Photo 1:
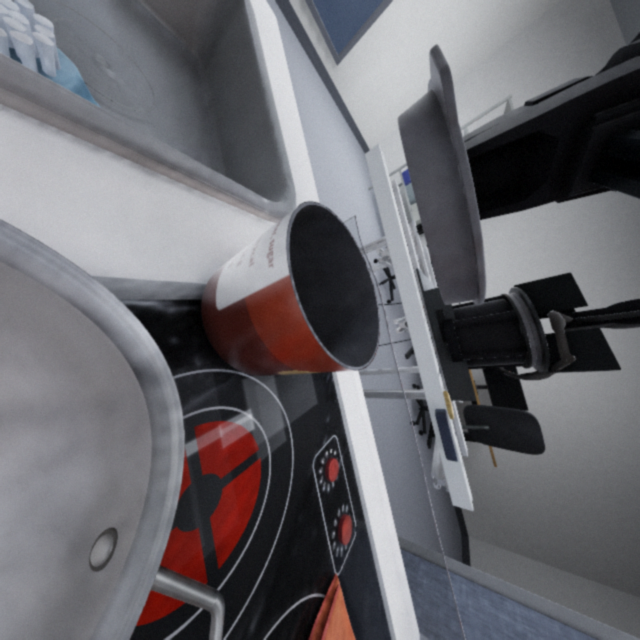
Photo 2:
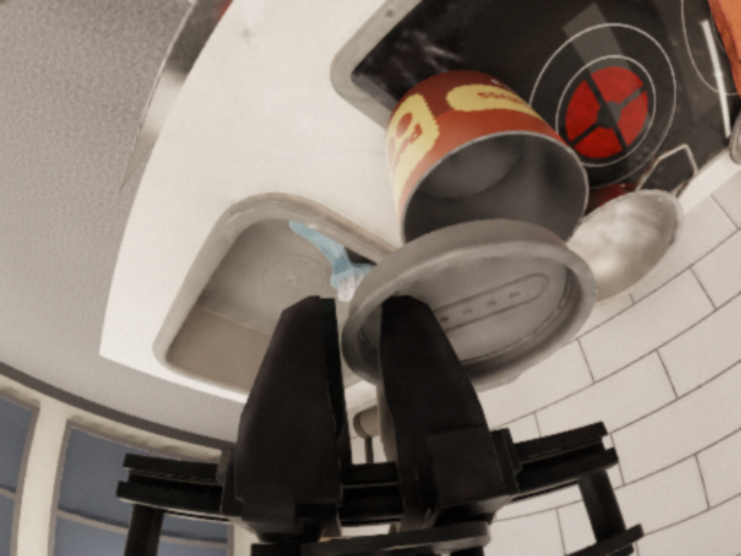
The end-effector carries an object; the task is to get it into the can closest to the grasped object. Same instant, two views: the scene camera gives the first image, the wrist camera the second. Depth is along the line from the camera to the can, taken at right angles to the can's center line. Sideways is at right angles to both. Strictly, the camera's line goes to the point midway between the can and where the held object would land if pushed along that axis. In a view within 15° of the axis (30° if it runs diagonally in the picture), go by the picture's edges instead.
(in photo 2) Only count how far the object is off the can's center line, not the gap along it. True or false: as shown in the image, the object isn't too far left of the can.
False
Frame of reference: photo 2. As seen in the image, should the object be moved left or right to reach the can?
Right
